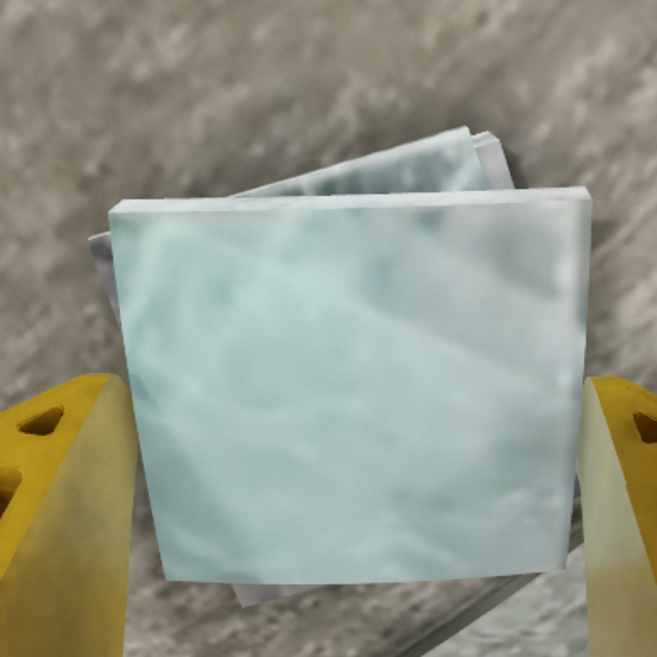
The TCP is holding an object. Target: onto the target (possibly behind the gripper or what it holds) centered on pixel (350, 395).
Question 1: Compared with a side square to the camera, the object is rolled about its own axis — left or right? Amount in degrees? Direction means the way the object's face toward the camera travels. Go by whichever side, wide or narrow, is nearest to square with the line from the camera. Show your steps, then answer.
Across its leading end, its midline runs from (143, 398) to (574, 400)
Square to the camera, that would run from (141, 364) to (568, 434)
So it's rolled about 11° left
Answer: Left, 11 deg

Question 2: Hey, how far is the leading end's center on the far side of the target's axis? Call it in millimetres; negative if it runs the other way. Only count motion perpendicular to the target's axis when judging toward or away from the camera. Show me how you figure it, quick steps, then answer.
Leading end at (354, 405), target at (350, 395)
Gap along the axis ≈ 11.7 mm
Pushed straight on, it lands at (352, 375)
Its miss has a component of 20.6 px toward the camera
Scale that way ≈ 5.54 px/mm
Offset = 20.6 / 5.54 = 3.7 mm
Answer: -3.7

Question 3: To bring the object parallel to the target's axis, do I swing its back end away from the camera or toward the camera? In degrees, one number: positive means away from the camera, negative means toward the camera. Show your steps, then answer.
If it were straight, the object would be seen about 25° from end-on
It's seen about 31° from end-on
Its back end leans 31 - 25 = 6° away from the camera, so its leading end points toward the camera
Answer: -6

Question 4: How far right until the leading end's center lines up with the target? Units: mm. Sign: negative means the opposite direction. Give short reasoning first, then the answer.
Leading end at (354, 405), target at (350, 395)
Gap along the axis ≈ 11.7 mm
Pushed straight on, it lands at (352, 375)
Its miss has a component of 3.3 px right
Scale that way ≈ 6.17 px/mm
Offset = 3.3 / 6.17 = 0.5 mm
Answer: -0.5

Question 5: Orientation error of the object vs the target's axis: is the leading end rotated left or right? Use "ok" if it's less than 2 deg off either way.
Right

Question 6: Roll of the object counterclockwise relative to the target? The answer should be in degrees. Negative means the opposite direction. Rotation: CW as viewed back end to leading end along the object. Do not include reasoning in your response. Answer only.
-15

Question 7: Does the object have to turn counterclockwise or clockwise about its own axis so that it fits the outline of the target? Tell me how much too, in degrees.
Counterclockwise, 15 deg

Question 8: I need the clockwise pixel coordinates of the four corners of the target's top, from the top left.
(83, 239), (483, 118), (587, 513), (241, 608)

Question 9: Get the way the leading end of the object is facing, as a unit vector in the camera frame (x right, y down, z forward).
[0.05, -0.20, 0.98]

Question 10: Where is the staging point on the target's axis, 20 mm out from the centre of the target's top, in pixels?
(352, 453)

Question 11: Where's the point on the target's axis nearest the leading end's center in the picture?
(351, 427)
